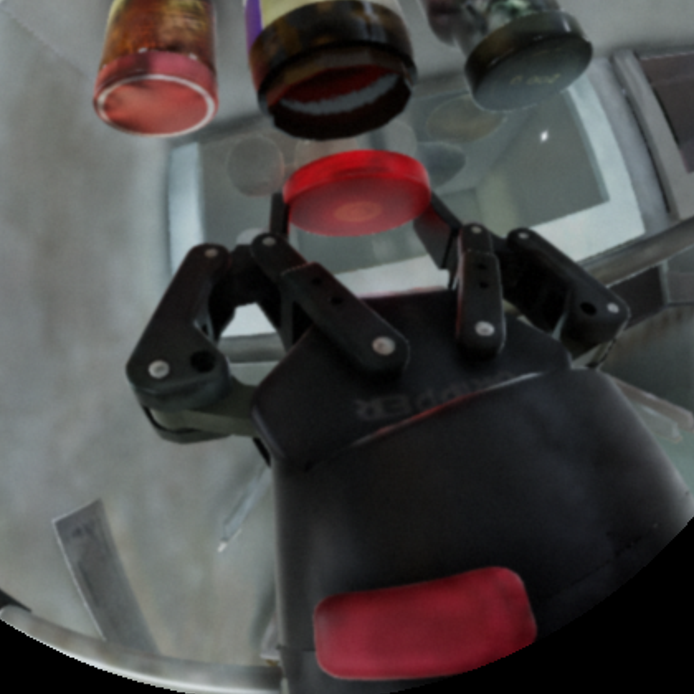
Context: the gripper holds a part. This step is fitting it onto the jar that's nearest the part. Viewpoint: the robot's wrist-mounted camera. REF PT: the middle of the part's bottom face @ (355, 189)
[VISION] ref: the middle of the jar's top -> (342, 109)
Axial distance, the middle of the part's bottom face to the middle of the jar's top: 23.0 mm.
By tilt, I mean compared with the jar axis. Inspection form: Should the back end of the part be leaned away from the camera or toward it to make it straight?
The back end should be leaned 11° away from the camera.

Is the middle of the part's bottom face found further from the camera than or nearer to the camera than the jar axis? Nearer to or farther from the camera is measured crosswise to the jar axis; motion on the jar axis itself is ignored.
Further

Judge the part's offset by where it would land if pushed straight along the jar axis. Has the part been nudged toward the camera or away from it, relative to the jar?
Away from it

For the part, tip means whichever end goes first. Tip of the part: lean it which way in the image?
Left

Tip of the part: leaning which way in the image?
Right

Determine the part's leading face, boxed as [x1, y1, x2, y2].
[283, 149, 427, 217]

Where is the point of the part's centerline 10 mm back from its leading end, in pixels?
(358, 210)

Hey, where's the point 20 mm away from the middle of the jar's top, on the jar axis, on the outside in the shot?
(352, 157)

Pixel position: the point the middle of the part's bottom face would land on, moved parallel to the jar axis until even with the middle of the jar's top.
(346, 141)

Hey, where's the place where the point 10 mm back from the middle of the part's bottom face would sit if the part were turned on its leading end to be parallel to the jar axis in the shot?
(360, 211)

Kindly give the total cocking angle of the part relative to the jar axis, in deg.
11 deg
